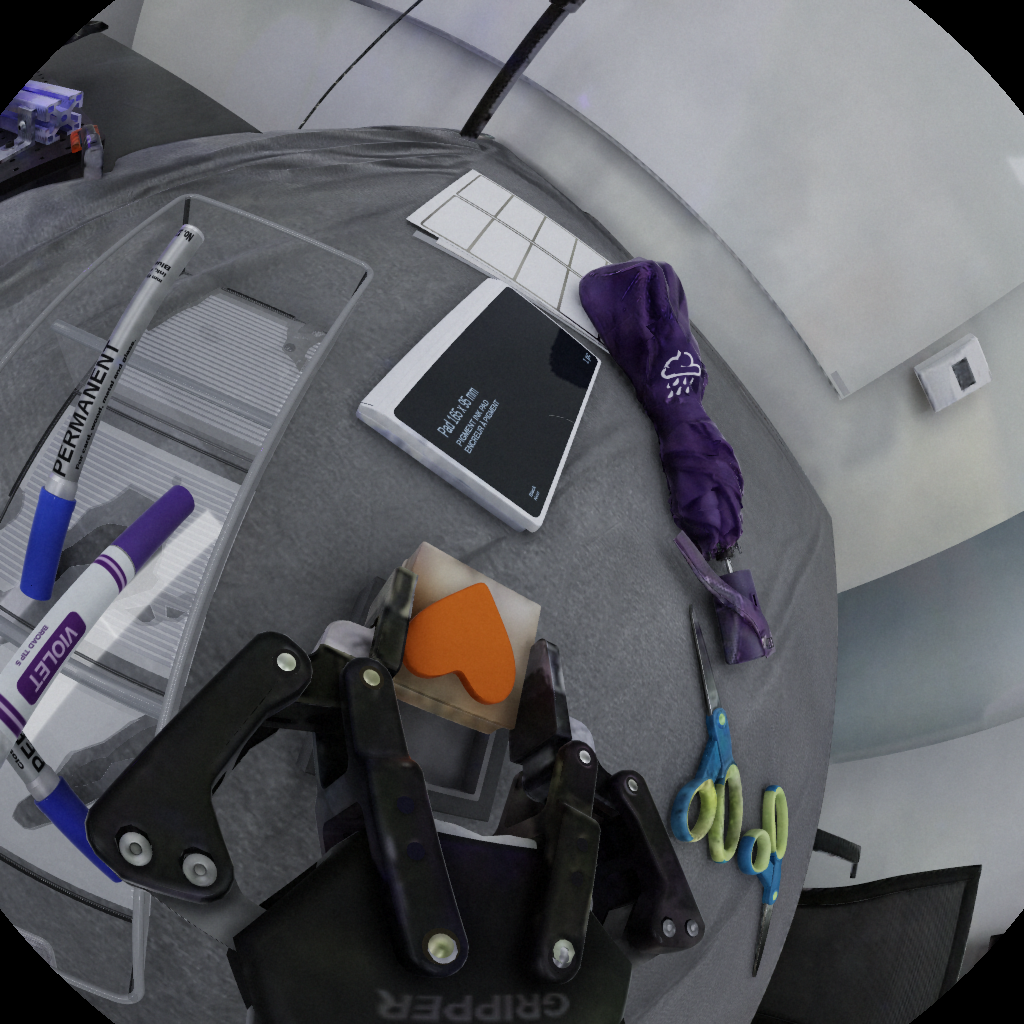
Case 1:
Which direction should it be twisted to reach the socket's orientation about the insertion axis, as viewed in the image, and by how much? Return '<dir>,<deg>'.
counterclockwise,3

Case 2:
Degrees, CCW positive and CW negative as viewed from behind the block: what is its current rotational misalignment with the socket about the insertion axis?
-3°

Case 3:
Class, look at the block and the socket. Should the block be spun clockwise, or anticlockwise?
anticlockwise

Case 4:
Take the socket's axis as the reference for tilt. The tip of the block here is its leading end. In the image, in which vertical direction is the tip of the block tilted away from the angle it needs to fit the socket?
Down

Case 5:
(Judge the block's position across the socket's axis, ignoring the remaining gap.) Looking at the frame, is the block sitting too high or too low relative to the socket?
Too high

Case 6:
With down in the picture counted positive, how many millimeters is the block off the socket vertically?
-27.4 mm

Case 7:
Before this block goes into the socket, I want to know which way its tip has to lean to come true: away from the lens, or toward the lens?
Away from the lens

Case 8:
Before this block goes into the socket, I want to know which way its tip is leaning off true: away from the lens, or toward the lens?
Toward the lens

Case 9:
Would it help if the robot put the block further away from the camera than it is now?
Yes

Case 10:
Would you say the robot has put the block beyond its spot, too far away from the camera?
No
